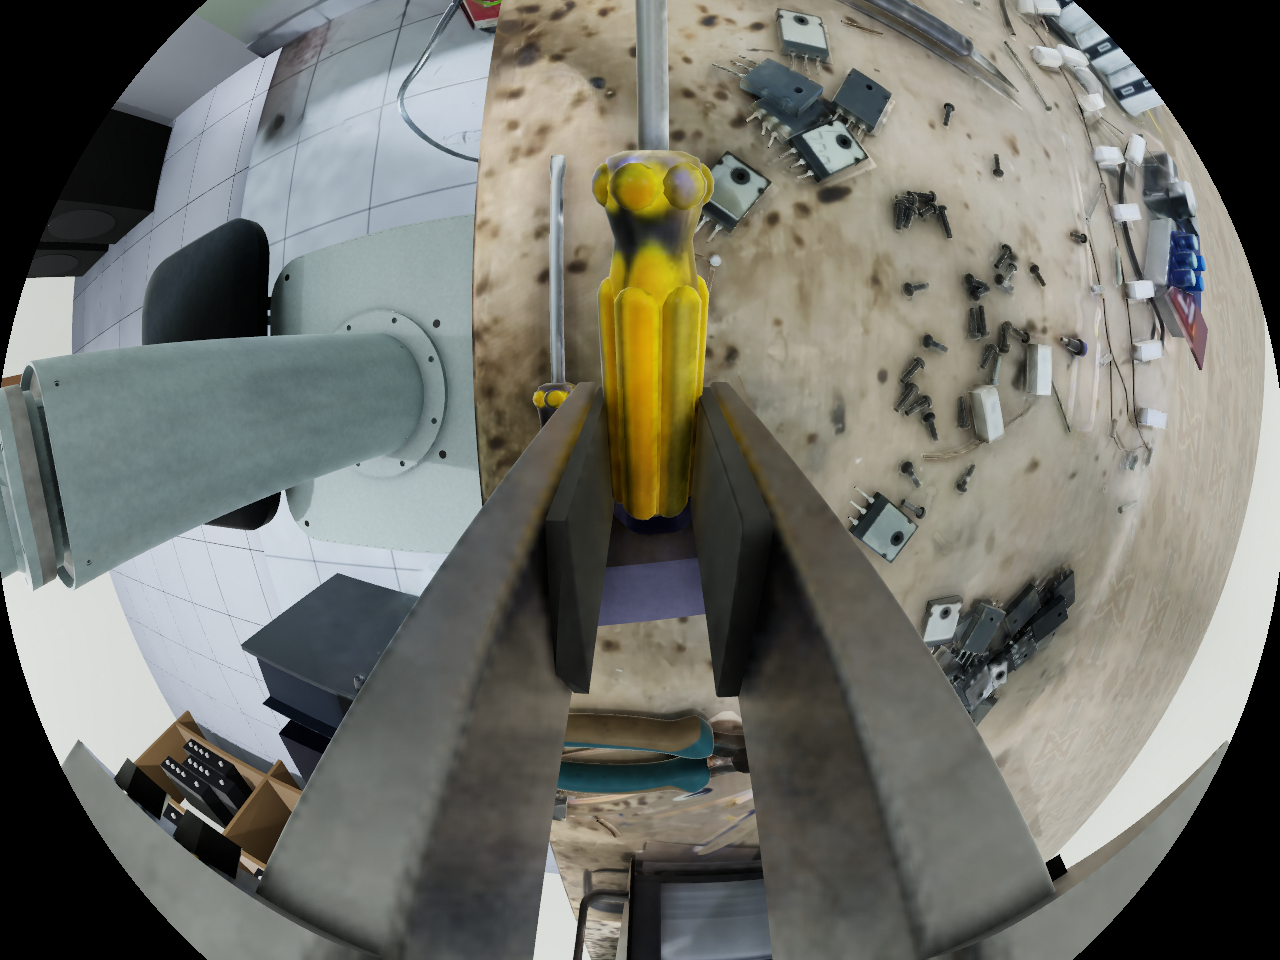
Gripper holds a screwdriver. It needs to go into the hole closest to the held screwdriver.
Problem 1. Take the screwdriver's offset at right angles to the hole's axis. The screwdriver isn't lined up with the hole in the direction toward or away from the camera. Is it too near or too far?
Too near

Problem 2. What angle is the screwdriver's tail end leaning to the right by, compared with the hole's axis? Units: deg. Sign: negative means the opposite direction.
0.8

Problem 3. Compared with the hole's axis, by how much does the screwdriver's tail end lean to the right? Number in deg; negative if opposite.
0.8

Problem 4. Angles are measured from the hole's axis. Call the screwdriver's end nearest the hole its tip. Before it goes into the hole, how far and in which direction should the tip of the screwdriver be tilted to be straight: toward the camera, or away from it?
4.7° toward the camera

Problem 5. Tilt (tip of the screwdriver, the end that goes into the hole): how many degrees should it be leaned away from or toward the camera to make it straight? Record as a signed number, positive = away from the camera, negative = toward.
-4.7°
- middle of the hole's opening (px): (655, 506)
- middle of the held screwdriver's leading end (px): (652, 498)
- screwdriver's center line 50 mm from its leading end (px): (653, 274)
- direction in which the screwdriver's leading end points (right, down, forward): [0.01, 0.76, 0.65]
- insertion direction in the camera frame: [0.02, 0.81, 0.59]
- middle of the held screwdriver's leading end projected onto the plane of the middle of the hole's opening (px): (652, 510)
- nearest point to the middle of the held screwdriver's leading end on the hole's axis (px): (655, 493)
